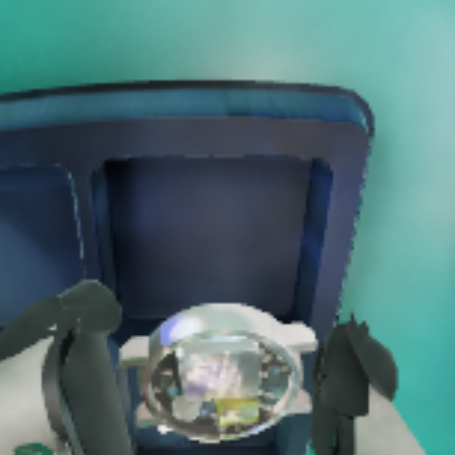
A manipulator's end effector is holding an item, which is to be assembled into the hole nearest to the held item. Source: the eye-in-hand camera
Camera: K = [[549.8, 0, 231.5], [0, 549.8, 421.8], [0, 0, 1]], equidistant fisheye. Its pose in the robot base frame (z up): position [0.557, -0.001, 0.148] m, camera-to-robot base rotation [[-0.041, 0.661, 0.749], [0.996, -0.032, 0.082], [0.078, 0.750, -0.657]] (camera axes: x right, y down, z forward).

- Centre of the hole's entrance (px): [211, 260]
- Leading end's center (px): [218, 360]
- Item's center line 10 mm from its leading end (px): [221, 391]
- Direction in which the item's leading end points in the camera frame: [-0.07, -0.76, 0.65]
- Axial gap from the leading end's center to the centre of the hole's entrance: 36.9 mm
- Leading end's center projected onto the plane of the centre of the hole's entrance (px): [211, 274]
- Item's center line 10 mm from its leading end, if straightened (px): [221, 391]
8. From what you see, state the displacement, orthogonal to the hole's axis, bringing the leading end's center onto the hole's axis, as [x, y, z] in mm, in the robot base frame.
[-4.9, -0.1, 0.0]
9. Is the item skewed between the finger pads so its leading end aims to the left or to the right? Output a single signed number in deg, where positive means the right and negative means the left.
-3.1
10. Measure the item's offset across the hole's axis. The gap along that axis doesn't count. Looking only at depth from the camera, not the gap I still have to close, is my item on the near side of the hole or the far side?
It's on the far side.
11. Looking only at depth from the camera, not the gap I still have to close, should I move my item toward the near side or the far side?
Toward the near side.
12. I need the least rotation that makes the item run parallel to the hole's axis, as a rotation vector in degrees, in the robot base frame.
[0, -1, 0]
